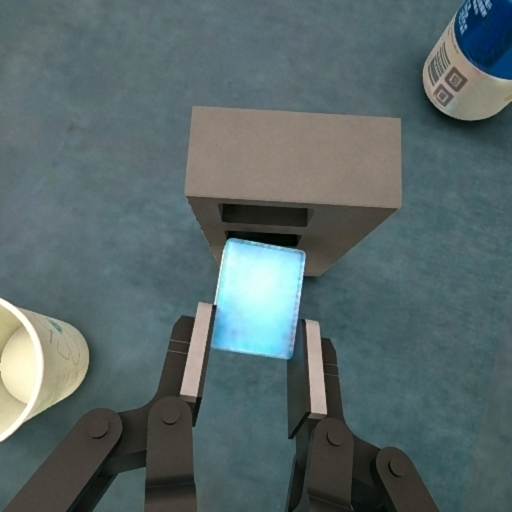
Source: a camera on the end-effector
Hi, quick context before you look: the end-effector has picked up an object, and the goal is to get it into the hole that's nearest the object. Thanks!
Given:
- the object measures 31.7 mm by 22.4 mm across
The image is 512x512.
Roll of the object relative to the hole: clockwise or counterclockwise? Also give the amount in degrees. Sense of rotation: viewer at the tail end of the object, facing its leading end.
Clockwise, 8°
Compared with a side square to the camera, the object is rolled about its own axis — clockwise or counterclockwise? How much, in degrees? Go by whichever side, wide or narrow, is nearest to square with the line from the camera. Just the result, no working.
Clockwise, 8°
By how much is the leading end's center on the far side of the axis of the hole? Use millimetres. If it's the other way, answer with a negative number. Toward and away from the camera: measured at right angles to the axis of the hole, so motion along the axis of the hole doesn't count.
-8.3
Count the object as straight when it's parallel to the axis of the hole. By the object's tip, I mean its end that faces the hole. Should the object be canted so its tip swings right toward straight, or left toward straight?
Left
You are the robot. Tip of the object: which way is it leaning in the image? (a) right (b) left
a
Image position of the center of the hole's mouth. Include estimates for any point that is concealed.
[262, 239]
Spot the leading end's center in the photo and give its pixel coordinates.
[263, 248]
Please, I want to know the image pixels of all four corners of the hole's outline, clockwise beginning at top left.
[224, 230], [302, 234], [296, 246], [227, 242]
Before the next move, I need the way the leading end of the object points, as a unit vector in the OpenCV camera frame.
[0.15, -0.97, 0.19]
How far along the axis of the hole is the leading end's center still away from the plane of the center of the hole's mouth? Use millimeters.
6.1 mm
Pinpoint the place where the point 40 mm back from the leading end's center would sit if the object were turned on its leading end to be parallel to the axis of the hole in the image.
[257, 347]
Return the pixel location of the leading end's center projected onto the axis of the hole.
[261, 252]
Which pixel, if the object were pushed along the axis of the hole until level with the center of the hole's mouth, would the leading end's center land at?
[264, 234]
